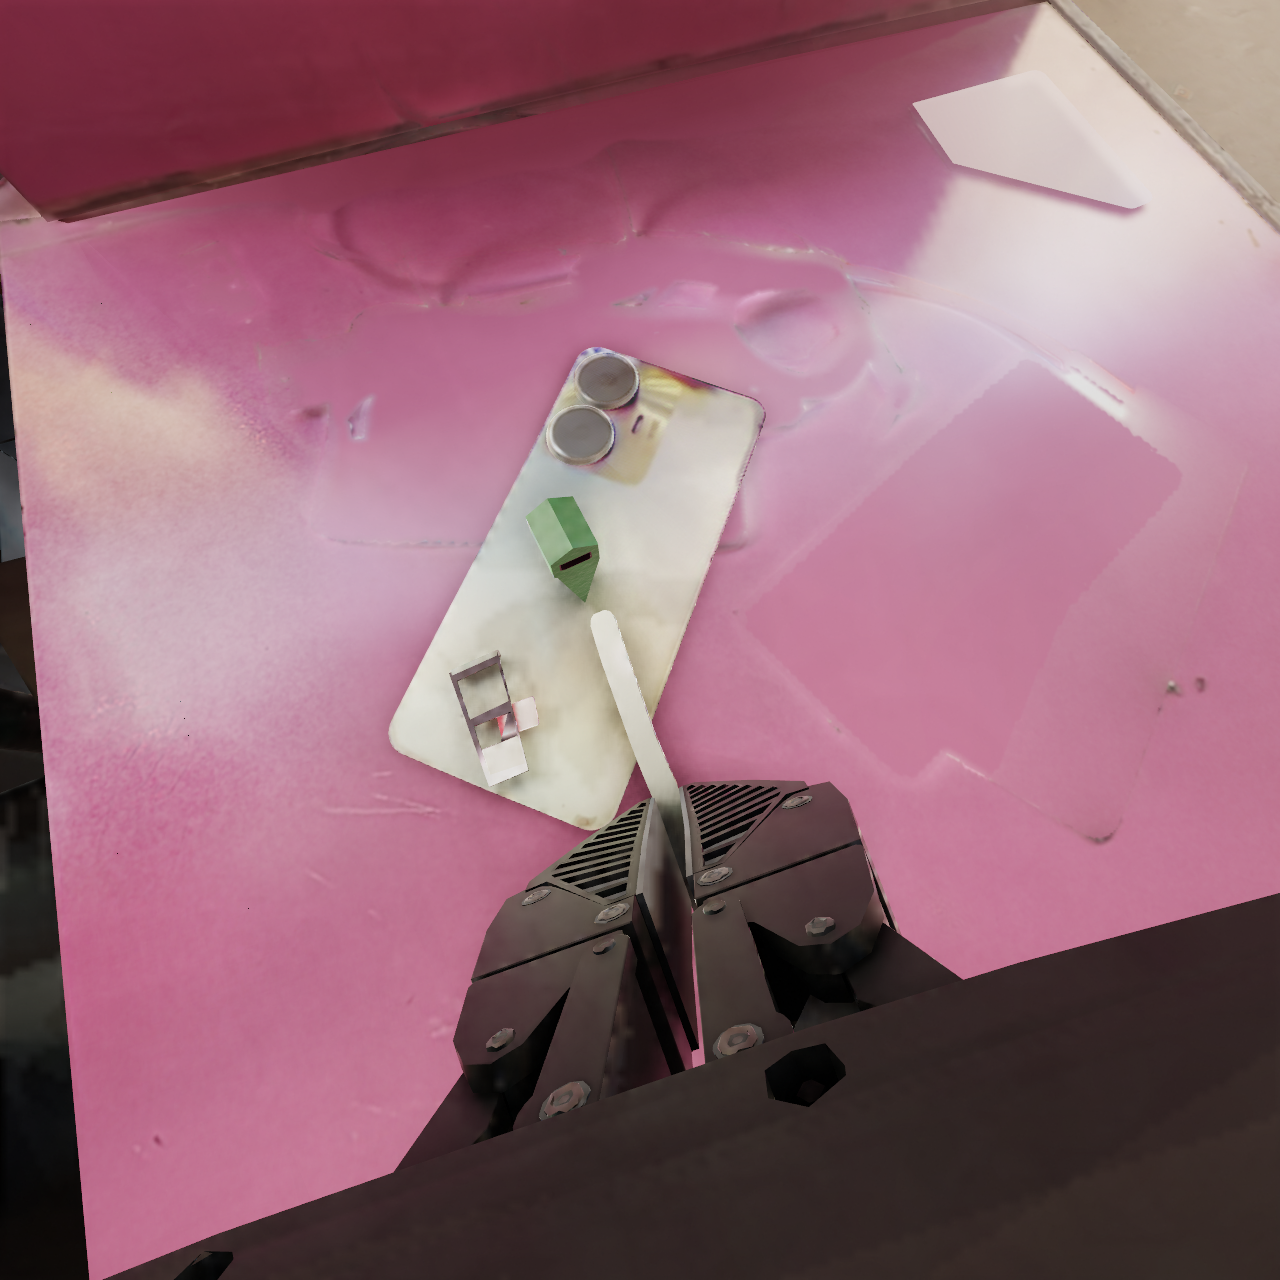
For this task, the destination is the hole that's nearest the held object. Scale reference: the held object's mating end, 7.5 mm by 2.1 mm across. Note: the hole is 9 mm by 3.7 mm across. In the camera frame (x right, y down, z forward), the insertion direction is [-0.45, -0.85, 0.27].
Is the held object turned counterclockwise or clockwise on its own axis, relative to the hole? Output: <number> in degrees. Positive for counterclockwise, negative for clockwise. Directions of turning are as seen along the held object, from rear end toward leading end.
15
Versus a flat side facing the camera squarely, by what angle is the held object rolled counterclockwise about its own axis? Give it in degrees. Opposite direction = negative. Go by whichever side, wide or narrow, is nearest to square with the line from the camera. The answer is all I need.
11
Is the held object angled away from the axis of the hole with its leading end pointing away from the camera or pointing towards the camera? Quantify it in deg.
5° towards
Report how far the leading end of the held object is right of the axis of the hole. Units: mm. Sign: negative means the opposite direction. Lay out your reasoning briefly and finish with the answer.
Leading end at (599, 612), hole at (575, 561)
Gap along the axis ≈ 16.0 mm
Pushed straight in, it lands at (575, 565)
Its miss has a component of 1.9 px left
Scale that way ≈ 3.53 px/mm
Offset = 1.9 / 3.53 = 0.5 mm
So: -0.5
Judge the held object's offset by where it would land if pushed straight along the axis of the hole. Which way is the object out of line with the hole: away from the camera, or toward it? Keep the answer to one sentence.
It is out of line away from the camera.
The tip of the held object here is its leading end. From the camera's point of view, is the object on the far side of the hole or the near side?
The far side
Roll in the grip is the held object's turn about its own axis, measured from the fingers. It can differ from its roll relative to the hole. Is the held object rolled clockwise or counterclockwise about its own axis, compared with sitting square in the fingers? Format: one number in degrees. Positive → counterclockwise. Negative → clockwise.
7
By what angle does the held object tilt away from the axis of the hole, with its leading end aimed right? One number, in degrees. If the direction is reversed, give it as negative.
7
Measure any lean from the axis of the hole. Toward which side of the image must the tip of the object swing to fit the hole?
Left
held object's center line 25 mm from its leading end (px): (630, 697)
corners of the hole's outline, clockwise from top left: (560, 565), (589, 552), (590, 558), (561, 571)
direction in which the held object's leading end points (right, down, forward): [-0.34, -0.92, 0.18]
